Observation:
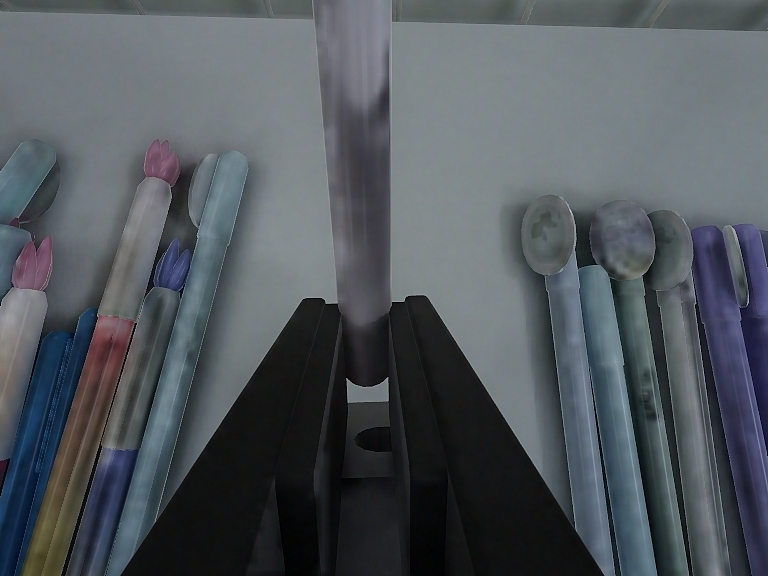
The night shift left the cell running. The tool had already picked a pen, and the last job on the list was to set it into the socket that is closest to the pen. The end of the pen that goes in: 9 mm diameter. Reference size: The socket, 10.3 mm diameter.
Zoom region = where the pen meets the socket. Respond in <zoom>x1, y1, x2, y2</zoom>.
<zoom>240, 180, 530, 470</zoom>
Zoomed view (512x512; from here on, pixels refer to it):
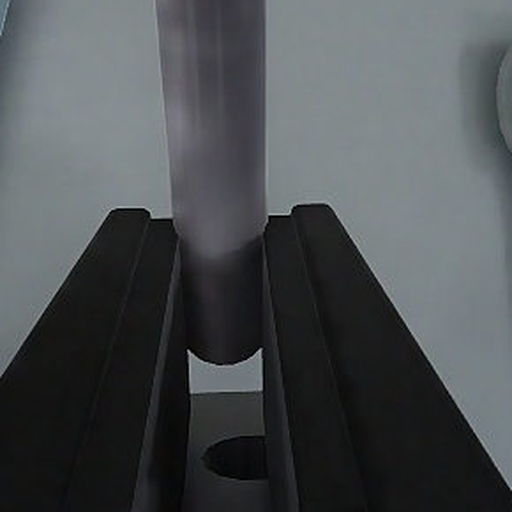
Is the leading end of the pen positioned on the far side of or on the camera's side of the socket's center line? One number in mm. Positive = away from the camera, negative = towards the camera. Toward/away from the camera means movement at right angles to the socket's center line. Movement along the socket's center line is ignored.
+4.7
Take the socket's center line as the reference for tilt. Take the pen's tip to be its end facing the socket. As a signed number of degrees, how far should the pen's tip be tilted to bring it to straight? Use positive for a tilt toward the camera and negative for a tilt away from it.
+24.8°
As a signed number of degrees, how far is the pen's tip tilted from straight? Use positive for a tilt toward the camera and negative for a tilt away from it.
-24.8°
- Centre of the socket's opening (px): (253,456)
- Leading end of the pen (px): (225,341)
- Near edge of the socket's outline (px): (254,480)
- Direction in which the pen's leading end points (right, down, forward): [0.01, 0.88, 0.48]
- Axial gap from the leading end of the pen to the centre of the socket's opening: 10.3 mm
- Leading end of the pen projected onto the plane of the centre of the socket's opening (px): (228,437)
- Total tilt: 24.8°
